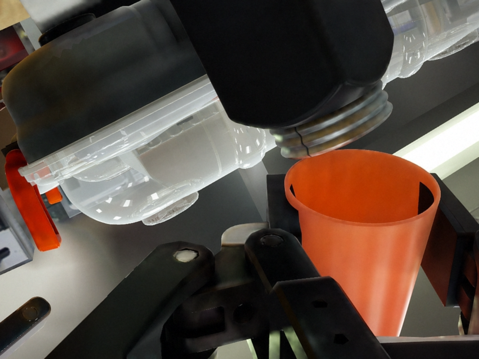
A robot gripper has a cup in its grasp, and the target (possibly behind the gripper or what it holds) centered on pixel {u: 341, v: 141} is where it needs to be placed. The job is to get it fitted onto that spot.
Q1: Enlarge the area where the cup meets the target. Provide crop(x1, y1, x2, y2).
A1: crop(219, 90, 479, 350)
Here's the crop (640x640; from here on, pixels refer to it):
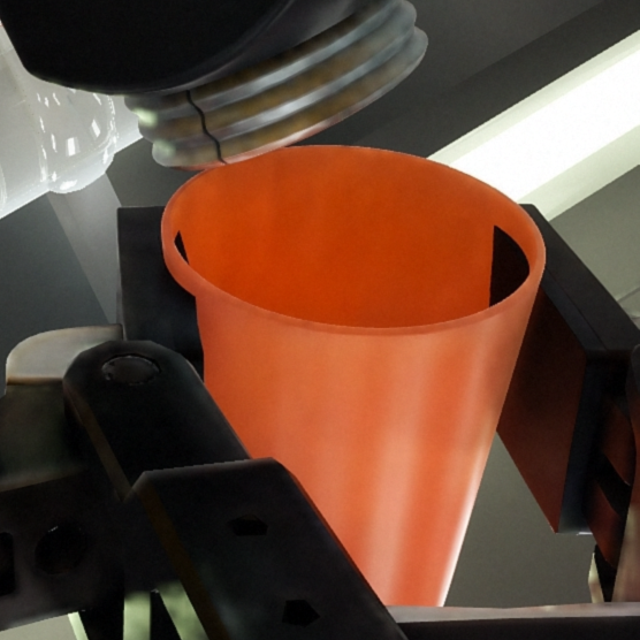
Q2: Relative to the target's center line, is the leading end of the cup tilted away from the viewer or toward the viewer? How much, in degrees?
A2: 14° toward
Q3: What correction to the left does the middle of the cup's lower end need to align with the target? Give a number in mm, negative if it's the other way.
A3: 0.6
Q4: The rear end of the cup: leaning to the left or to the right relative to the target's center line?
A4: Left
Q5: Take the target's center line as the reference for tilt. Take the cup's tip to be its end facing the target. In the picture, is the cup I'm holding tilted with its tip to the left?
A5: No
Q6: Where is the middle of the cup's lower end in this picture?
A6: (350, 223)
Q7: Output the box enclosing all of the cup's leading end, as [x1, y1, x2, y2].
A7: [161, 142, 545, 327]
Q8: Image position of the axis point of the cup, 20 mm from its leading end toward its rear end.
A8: (336, 377)
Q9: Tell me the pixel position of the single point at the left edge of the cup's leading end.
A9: (159, 230)
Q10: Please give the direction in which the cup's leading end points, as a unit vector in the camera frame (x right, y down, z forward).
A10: [-0.03, -0.88, -0.48]
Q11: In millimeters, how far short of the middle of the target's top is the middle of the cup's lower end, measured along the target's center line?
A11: 12.1 mm
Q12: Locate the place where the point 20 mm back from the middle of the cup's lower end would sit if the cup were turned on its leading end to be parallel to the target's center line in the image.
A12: (420, 382)
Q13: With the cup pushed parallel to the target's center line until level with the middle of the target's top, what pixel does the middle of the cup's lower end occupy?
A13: (305, 124)
